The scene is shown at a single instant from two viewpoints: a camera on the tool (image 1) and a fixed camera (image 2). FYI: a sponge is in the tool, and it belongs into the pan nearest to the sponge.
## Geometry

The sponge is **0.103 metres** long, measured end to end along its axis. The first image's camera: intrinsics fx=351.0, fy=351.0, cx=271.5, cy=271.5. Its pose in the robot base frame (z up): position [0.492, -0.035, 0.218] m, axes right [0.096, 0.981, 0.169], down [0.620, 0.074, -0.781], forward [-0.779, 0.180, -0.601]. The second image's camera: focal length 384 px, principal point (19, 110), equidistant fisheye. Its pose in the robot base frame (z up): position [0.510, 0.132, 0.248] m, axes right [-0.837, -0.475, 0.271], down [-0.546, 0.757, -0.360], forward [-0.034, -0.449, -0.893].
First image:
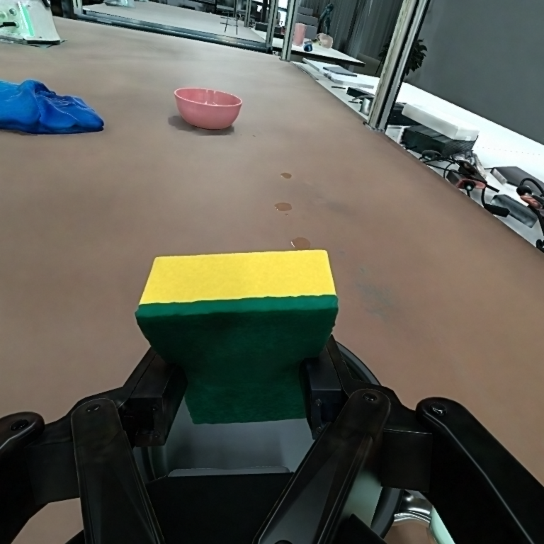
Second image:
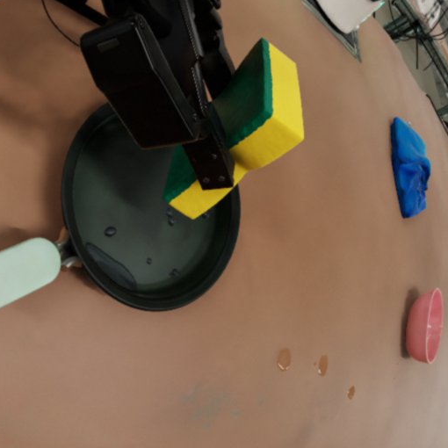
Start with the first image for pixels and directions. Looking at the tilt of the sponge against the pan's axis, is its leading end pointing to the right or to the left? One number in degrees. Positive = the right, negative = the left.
+8
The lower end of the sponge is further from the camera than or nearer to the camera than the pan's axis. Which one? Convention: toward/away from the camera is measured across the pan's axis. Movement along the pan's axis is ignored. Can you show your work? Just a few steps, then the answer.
The first image: leading end at (247, 398), pan at (274, 412)
The second image: leading end at (186, 169), pan at (165, 198)
Let g be the gap along the axis, d the offset away from the first image's camera, and s the offset to the right in the first image
s ≈ -17.4 mm
In the first image it looks 2.1 mm out along the axis: 0.53 g + 0.84 d + 0.06 s = 2.1
In the second image it looks -15.7 mm across the axis (down is positive): 0.87 d + 0.5 s = -15.7
Solving: g = 18.7 mm, d = -8.0 mm
Answer: Nearer
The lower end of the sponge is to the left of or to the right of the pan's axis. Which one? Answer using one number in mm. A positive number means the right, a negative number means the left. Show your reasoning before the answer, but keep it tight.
Leading end at (247, 398), pan at (274, 412)
Gap along the axis ≈ 18.7 mm
Pushed straight in, it lands at (243, 415)
Its miss has a component of 28.6 px to the left
Scale that way ≈ 1.64 px/mm
Offset = 28.6 / 1.64 = 17.4 mm
Answer: -17.4
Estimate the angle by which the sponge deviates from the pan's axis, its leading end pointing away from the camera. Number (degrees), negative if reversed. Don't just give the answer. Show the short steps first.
Leading end at (247, 398)
50 mm back along its center line: (240, 353)
If it were straight, that would be at (260, 340)
The difference has a component of 16.3 px nearer to the camera
At about 1.64 px/mm, that's 16.3 / 1.64 = 9.9 mm
Its back end leans asin(9.9 / 50) = 11° that way, so its leading end points further from the camera
Answer: +11
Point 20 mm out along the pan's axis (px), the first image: (280, 393)
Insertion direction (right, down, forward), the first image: [-0.17, 0.78, 0.60]
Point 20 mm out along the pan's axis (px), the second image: (182, 193)
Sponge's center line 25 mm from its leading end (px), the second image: (207, 151)
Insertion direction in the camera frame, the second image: [-0.27, 0.36, 0.89]
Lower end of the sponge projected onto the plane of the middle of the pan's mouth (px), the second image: (171, 174)
